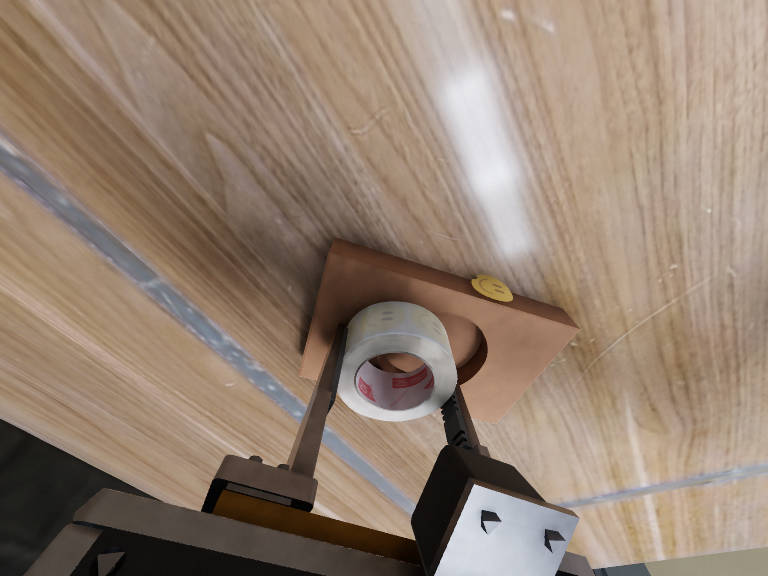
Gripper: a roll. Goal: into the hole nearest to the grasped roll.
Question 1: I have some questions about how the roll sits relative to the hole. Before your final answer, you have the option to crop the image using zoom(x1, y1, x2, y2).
zoom(200, 200, 570, 570)
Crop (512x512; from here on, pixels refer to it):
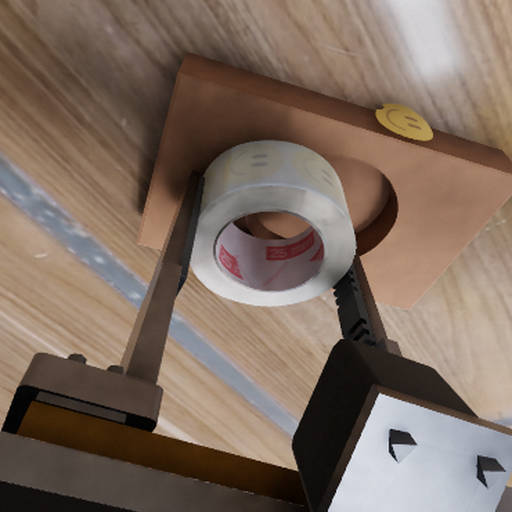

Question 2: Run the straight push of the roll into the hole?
No. Move the roll 23.3 mm right and 12.5 mm to the far side. Then guide it straight in.

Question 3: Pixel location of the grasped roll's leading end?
(268, 201)

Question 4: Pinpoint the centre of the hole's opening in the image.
(320, 214)

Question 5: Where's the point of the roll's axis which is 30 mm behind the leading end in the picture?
(268, 252)

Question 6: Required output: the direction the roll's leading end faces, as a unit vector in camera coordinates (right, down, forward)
[0.04, -0.50, 0.86]

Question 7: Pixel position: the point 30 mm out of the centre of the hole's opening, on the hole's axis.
(328, 267)

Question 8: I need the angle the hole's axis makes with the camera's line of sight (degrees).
45°

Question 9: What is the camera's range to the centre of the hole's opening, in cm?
19.7 cm

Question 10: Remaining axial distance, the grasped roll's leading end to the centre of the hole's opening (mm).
2.2 mm

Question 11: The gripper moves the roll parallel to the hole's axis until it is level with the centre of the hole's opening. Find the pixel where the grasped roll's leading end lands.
(268, 197)

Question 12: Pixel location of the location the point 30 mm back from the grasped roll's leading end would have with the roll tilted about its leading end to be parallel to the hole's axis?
(268, 253)

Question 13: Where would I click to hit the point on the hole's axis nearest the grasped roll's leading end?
(321, 218)
